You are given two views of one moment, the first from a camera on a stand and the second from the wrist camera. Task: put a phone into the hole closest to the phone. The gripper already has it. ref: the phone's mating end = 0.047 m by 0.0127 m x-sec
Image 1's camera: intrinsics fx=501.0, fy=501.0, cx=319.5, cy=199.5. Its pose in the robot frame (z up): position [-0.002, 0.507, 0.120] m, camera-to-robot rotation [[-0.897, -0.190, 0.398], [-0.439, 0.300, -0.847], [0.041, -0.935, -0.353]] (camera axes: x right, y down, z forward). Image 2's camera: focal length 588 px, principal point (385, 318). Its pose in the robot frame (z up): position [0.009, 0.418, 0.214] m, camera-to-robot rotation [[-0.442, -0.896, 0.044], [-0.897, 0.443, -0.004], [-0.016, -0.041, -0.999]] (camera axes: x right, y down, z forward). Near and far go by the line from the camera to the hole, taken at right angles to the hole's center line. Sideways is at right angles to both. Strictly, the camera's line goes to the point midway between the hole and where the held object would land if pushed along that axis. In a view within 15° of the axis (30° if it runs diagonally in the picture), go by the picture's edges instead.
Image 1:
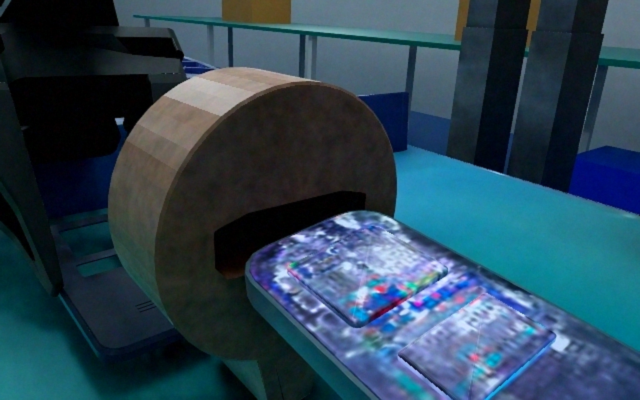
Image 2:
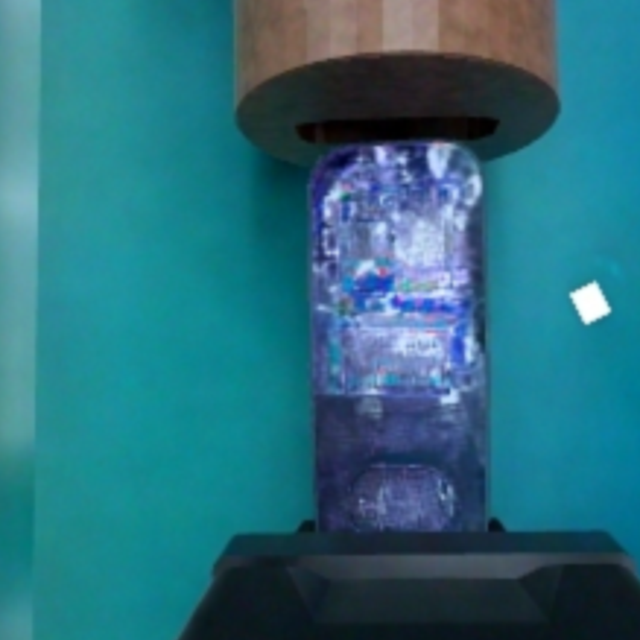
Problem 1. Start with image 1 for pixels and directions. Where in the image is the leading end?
(303, 241)
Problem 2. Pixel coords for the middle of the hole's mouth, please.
(297, 230)
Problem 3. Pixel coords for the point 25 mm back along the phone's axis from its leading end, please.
(363, 285)
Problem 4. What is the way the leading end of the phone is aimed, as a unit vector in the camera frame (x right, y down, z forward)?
[-0.62, -0.37, 0.69]
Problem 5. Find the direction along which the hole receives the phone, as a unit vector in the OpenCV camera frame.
[-0.63, -0.30, 0.72]
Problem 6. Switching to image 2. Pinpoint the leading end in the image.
(396, 144)
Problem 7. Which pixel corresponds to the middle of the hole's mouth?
(396, 130)
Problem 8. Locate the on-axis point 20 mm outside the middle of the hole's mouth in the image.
(398, 206)
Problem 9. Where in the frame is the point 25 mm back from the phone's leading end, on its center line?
(397, 239)
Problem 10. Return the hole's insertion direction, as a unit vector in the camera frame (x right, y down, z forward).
[-0.02, -1.00, 0.04]
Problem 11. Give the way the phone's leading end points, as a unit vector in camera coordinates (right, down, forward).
[-0.02, -1.00, -0.03]
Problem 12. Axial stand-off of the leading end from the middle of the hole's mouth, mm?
2.8 mm
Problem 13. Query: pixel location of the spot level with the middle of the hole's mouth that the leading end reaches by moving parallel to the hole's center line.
(395, 134)
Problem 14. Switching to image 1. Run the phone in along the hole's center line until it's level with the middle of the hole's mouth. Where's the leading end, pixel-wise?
(296, 238)
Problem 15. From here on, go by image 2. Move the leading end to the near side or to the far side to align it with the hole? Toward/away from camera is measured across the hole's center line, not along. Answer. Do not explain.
Near side
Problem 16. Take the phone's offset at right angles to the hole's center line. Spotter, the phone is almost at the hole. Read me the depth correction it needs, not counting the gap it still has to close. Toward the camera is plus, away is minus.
+2.4 mm
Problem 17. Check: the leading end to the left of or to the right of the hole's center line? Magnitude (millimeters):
Left, 0.3 mm
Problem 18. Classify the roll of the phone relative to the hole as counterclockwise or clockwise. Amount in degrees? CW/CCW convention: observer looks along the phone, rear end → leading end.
Counterclockwise, 8°
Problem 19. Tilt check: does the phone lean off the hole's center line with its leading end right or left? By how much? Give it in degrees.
Right, 1°
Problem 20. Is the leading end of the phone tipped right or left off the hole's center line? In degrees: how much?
Right, 1°
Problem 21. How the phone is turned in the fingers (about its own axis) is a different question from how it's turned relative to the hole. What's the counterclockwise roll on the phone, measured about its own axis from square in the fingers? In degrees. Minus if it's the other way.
9
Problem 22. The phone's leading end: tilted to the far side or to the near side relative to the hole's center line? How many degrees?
Near side, 4°
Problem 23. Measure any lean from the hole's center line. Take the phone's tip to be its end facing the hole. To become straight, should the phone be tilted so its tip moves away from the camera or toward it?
It should be tilted so its tip moves away from the camera.
